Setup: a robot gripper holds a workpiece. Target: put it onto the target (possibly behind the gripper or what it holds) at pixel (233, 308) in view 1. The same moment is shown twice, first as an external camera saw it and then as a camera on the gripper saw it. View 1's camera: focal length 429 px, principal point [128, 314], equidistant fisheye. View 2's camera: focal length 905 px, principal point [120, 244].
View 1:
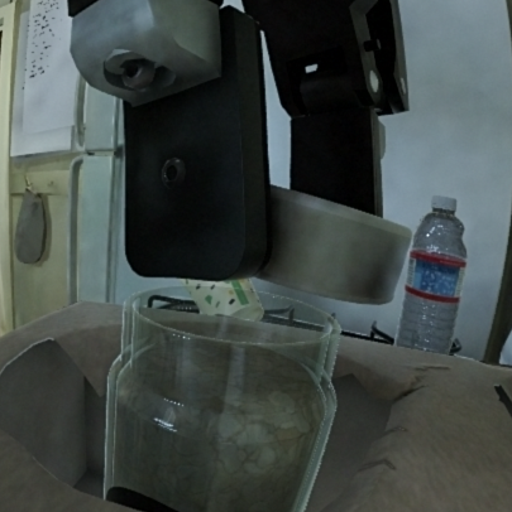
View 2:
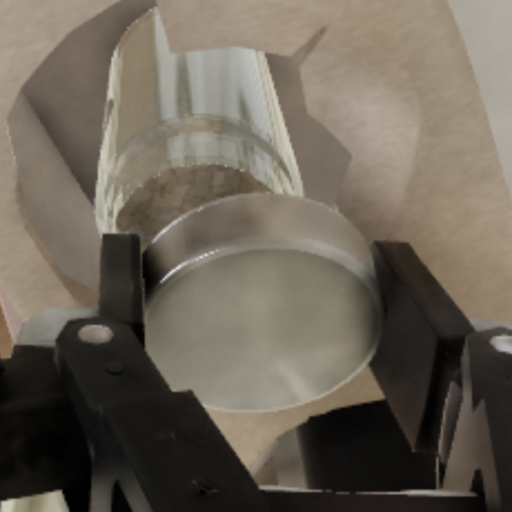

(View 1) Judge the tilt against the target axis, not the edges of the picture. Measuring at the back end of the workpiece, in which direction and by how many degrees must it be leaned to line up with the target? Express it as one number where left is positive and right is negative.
+9°

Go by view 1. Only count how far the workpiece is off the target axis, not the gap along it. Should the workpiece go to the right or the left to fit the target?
It should go to the left.

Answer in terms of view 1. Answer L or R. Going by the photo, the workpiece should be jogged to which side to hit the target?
L

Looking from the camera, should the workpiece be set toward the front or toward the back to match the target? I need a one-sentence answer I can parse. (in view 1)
It should be set toward the front.

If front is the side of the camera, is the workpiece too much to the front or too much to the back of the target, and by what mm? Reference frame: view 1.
Too much to the back, 6.3 mm.

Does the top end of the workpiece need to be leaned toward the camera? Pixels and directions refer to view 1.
No

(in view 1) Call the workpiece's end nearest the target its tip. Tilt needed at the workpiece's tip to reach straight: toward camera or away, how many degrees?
Toward, 3°
